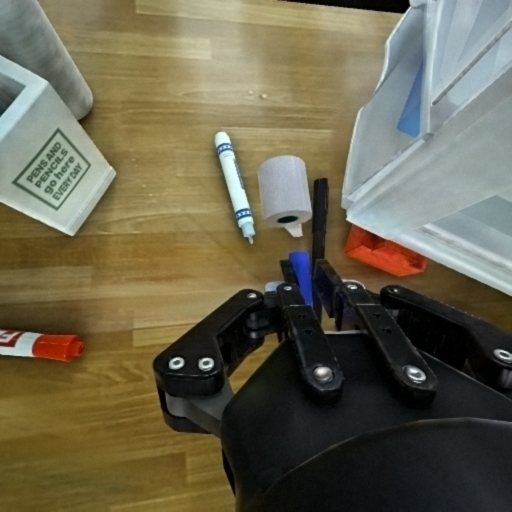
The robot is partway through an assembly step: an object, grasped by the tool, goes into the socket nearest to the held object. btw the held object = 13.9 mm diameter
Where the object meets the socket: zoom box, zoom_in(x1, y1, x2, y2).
zoom_in(230, 200, 360, 330)
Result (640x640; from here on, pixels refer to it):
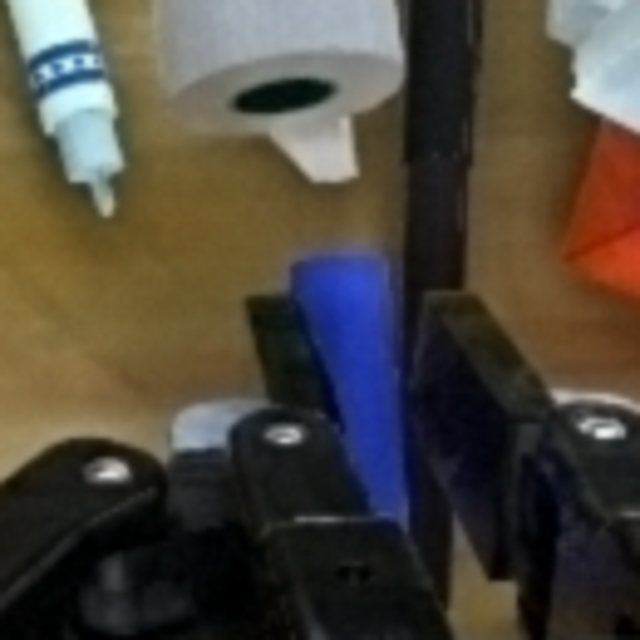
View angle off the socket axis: 72°
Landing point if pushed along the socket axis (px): (311, 78)
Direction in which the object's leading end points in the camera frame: [-0.04, -0.98, 0.20]
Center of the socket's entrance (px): (283, 97)
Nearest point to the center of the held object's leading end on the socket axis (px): (307, 275)
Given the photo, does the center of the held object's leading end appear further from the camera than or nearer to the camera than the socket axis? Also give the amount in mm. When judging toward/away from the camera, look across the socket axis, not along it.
Hard to tell from this view: somewhere between 13.0 mm nearer and 3.0 mm nearer. I'd look again from closer, or from another side.
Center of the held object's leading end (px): (336, 263)
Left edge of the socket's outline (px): (234, 104)
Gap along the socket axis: 27.5 mm
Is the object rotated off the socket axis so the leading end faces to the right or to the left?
Right
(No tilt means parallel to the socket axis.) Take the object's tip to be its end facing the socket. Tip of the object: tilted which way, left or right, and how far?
3° to the right
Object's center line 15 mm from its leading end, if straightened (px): (351, 369)
